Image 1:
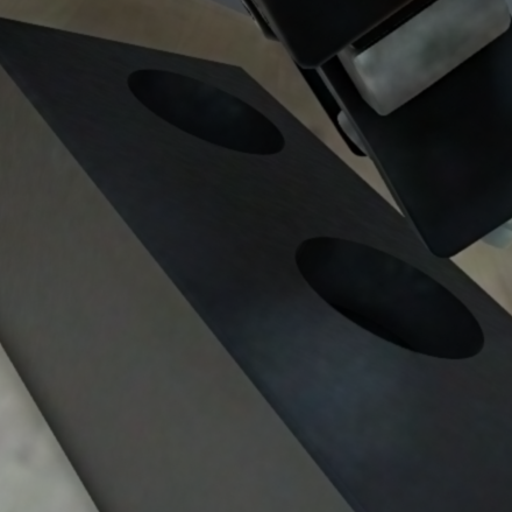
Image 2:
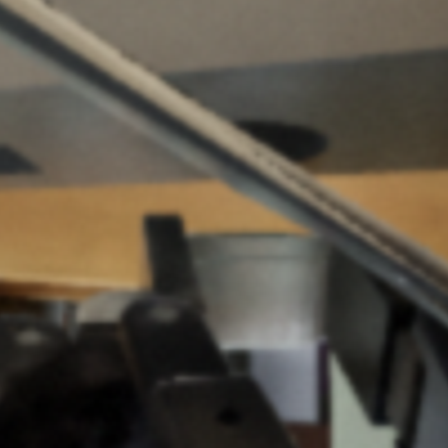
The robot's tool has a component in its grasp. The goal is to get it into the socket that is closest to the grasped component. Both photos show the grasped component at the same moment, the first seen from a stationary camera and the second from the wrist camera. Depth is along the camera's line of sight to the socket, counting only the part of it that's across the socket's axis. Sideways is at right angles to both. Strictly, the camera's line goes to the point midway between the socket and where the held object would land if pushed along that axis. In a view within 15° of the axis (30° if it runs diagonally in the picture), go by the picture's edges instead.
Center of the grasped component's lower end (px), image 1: (421, 181)
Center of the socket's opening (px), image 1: (389, 294)
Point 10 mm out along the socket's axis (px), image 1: (420, 239)
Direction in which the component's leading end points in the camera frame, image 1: [-0.57, 0.75, 0.33]
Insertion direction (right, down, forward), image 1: [-0.38, 0.81, 0.45]
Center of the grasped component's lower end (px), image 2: (246, 234)
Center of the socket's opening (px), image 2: (246, 146)
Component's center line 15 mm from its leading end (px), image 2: (245, 314)
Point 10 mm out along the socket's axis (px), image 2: (245, 196)
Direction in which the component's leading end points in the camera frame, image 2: [0.01, -1.00, -0.03]
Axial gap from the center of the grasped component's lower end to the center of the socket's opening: 1.86 cm
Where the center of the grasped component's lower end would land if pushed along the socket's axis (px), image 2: (247, 138)
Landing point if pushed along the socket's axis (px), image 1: (362, 289)

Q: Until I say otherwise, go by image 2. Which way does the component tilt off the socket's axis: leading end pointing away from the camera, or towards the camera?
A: Towards

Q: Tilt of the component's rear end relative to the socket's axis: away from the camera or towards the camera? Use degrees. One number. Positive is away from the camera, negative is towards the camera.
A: 13

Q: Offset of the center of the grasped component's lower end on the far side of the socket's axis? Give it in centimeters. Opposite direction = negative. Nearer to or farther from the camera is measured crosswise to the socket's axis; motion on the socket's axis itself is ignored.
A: -0.50
